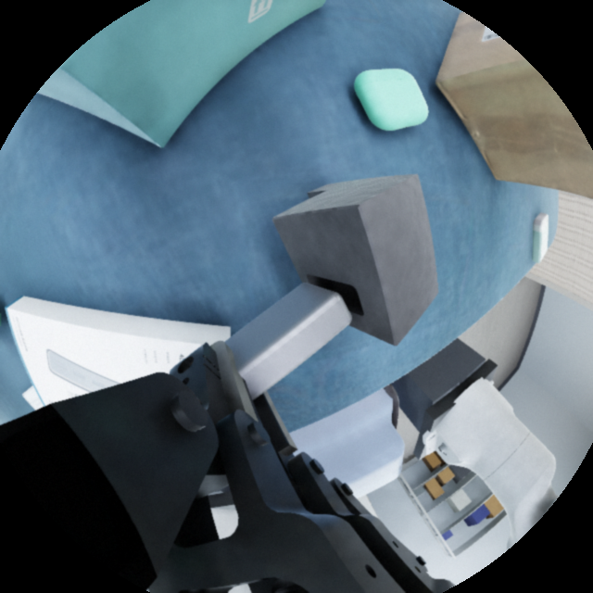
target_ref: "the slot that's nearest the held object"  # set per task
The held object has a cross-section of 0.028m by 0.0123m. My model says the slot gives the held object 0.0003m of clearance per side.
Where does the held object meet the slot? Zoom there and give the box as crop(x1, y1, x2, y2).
crop(210, 220, 440, 450)
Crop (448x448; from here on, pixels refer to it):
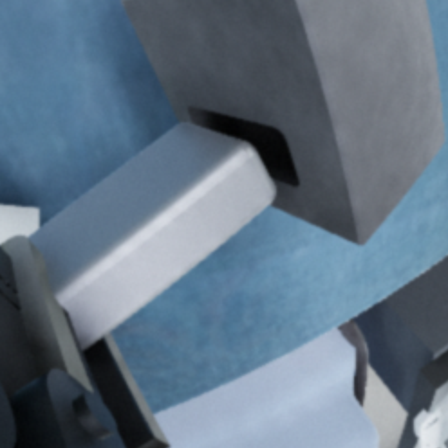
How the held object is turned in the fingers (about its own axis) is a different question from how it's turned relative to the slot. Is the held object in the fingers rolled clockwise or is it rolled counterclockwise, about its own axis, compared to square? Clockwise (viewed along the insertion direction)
Counterclockwise
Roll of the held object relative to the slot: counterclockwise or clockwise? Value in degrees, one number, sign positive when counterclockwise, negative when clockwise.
7.0
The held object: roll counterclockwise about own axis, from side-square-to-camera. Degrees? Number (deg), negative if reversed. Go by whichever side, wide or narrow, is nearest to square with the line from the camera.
-27.3
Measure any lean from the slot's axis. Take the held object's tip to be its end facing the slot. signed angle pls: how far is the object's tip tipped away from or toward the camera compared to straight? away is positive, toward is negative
-7.6°
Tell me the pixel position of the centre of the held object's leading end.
[228, 152]
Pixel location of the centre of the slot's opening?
[238, 143]
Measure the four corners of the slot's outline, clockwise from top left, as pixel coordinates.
[185, 104], [282, 129], [301, 189], [207, 153]
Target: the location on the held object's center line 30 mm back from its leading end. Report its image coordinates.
[101, 251]
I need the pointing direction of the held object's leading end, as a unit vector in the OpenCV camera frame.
[0.78, -0.59, 0.20]
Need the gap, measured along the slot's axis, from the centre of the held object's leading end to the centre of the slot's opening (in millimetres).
3 mm
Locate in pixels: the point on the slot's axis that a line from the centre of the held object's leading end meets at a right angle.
[228, 151]
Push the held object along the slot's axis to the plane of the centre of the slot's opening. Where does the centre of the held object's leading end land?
[239, 143]
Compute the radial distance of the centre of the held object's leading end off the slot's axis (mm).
0 mm
